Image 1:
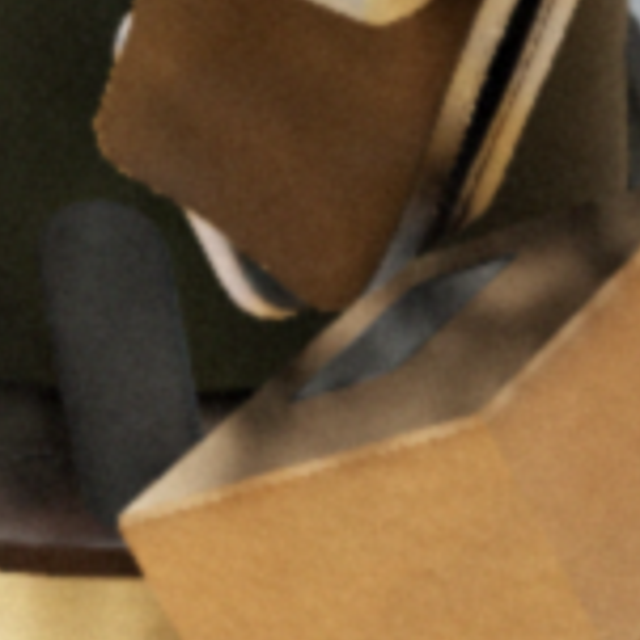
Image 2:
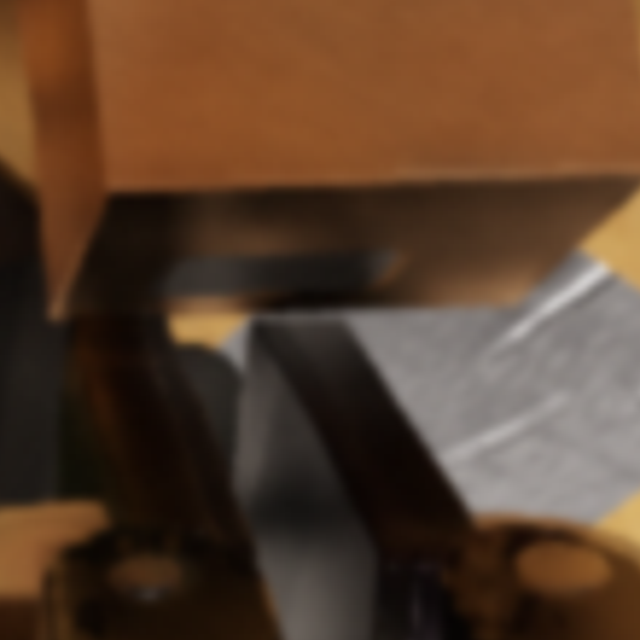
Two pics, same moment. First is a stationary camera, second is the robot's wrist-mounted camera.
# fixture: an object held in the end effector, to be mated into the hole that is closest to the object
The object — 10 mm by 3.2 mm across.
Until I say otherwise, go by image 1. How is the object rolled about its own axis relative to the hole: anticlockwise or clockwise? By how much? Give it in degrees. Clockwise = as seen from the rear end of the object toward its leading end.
12.5° clockwise
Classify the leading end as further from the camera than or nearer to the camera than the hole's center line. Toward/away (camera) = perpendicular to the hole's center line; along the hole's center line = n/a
Further
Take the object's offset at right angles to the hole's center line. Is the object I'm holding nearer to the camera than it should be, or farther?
It's farther than it should be.
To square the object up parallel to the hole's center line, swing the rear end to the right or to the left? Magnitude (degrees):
1.5° left
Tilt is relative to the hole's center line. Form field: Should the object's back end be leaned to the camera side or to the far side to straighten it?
The back end should be leaned 3.1° to the camera side.
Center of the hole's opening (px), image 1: (404, 325)
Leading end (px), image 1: (309, 304)
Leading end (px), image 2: (179, 344)
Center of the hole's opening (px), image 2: (277, 274)
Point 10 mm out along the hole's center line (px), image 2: (295, 411)
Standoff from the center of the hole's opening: 2 mm
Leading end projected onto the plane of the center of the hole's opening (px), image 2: (177, 320)
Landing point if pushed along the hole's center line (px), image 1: (322, 327)
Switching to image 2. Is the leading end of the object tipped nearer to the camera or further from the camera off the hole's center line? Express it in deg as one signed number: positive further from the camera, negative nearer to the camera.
-0.2
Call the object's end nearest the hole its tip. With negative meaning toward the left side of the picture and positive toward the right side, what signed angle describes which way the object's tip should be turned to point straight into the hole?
-3.5°
